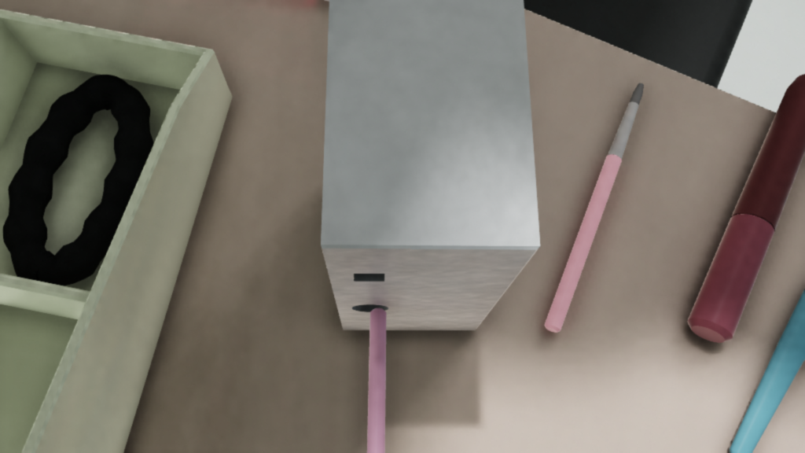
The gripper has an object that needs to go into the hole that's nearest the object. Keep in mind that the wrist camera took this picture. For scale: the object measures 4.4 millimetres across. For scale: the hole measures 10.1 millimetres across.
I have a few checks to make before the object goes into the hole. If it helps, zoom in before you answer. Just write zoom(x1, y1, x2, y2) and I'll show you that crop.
zoom(310, 270, 450, 410)
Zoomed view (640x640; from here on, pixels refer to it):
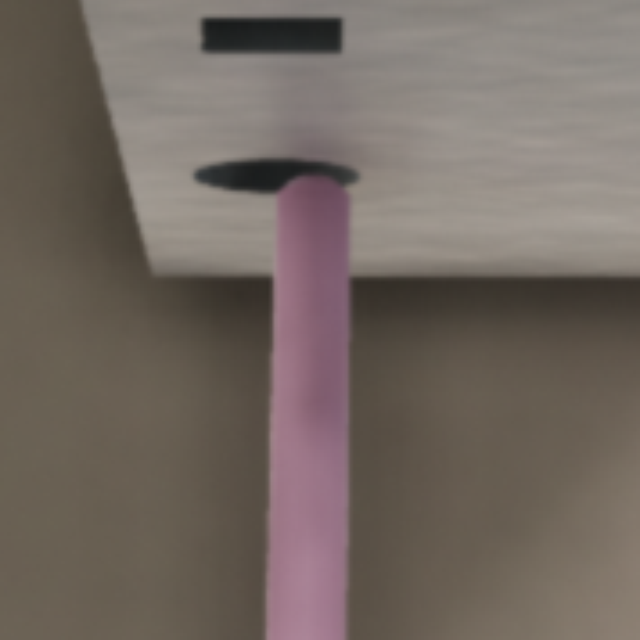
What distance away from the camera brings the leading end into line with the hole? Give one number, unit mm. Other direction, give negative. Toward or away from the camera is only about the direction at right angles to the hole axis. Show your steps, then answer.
Leading end at [313, 183], hole at [277, 176]
Gap along the axis ≈ 1.3 mm
Pushed straight in, it lands at [313, 162]
Its miss has a component of 14.7 px closer to the camera
Scale that way ≈ 3.44 px/mm
Offset = 14.7 / 3.44 = 4.3 mm
So: 4.3
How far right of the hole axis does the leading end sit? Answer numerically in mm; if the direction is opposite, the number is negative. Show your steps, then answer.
Leading end at [313, 183], hole at [277, 176]
Gap along the axis ≈ 1.3 mm
Pushed straight in, it lands at [313, 162]
Its miss has a component of 36.7 px right
Scale that way ≈ 16.73 px/mm
Offset = 36.7 / 16.73 = 2.2 mm
So: 2.2
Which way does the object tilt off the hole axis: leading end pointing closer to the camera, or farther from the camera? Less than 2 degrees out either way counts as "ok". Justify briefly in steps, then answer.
If it were straight, the object would be seen about 78° from end-on
It's seen about 68° from end-on
Its back end leans 78 - 68 = 10° closer to the camera, so its leading end points farther from the camera
So: Farther
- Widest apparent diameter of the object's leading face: 74 px
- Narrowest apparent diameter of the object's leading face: 28 px
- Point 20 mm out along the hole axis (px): [273, 513]
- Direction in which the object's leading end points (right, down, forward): [0.00, -0.88, 0.48]
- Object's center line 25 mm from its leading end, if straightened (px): [310, 619]
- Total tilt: 10 degrees
